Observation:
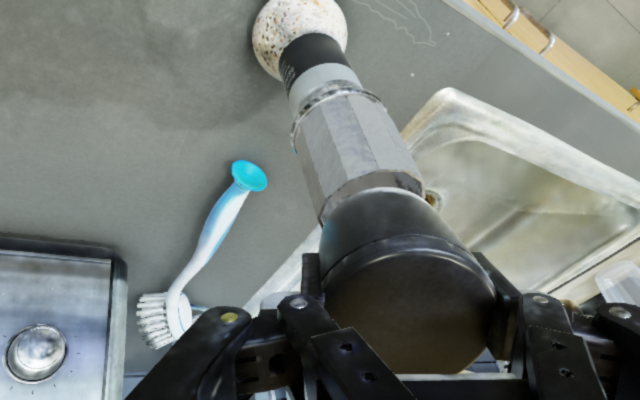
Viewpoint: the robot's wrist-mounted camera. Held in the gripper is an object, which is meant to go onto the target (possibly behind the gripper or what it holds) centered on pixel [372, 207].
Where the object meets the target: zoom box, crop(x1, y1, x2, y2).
crop(200, 70, 530, 400)
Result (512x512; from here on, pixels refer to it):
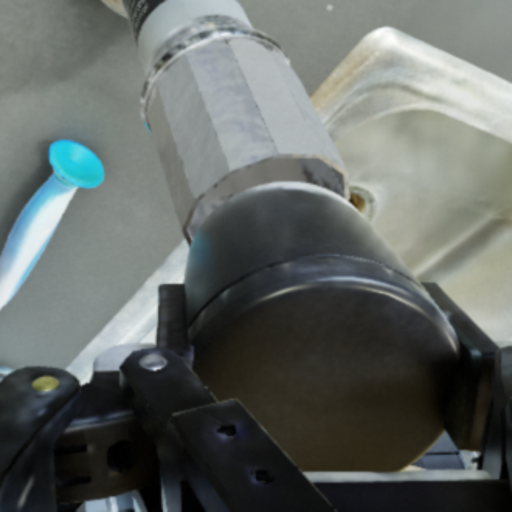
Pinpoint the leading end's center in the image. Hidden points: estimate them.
(280, 264)
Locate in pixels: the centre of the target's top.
(267, 213)
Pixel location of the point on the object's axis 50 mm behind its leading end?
(315, 395)
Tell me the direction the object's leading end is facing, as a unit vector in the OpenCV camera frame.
[-0.02, -0.45, 0.89]
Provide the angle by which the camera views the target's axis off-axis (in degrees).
56 degrees
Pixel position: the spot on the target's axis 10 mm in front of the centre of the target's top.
(279, 242)
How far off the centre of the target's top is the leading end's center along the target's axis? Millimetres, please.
15.9 mm
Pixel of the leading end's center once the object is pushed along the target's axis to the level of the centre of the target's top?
(261, 218)
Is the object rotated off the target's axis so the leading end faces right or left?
Right
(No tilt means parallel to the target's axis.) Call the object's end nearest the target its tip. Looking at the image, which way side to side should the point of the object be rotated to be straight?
Left
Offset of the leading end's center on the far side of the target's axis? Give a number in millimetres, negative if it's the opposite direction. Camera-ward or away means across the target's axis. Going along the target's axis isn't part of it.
1.0
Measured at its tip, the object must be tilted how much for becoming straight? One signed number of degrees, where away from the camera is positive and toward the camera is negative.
-27°
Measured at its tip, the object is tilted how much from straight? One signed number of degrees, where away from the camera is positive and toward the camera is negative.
+27°
